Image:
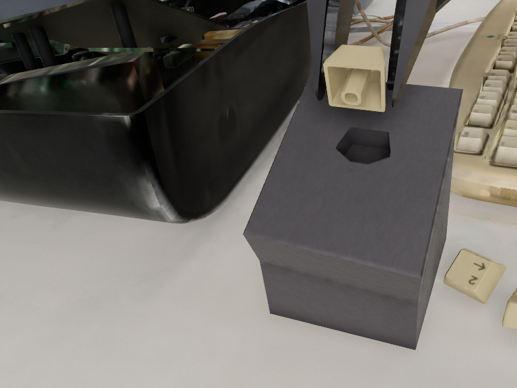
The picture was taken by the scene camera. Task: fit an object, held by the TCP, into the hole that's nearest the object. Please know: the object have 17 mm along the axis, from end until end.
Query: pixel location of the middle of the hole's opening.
(364, 145)

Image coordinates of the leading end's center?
(358, 103)

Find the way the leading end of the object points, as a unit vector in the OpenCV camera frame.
[0.23, 0.56, 0.80]

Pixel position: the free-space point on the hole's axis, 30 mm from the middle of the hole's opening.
(358, 82)

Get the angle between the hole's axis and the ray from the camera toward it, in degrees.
37

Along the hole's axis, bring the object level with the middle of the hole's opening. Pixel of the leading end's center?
(362, 144)

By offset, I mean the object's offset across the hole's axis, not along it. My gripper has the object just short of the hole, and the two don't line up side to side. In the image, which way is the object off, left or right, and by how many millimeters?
Left, 0.6 mm

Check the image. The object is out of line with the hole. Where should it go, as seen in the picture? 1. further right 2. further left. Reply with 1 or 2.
1

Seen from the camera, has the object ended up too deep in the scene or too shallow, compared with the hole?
Too deep

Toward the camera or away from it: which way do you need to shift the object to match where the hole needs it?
Toward

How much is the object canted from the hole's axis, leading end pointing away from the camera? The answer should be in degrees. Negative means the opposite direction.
-3

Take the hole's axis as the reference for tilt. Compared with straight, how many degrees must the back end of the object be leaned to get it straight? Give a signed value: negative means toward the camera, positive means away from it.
-3°
